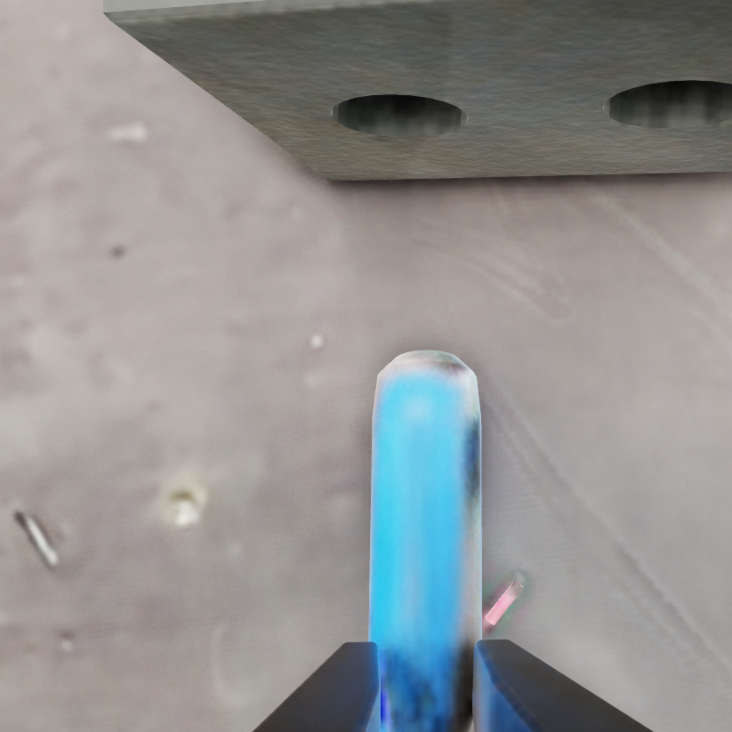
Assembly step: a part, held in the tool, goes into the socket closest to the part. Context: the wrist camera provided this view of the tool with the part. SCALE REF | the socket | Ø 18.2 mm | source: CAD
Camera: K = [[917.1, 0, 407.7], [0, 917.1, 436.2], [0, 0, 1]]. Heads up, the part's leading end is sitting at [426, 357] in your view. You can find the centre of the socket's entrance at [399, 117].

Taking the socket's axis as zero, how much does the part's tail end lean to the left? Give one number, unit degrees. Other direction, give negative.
-1
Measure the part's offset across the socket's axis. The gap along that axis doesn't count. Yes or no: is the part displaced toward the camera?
No
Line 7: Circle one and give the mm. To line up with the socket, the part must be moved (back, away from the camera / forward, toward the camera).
Forward, toward the camera, 1.5 mm
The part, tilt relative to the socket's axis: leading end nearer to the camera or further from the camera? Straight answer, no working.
Further
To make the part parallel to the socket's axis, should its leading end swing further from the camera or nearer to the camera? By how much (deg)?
Nearer, 17°
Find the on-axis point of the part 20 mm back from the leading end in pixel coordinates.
[426, 500]
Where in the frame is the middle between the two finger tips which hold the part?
[415, 683]
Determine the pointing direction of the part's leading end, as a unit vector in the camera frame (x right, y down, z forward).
[0.01, -0.97, 0.26]
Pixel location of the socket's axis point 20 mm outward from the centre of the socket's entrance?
[393, 267]
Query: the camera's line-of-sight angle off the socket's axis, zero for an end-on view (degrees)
73°
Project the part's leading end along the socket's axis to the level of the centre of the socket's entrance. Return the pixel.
[435, 122]
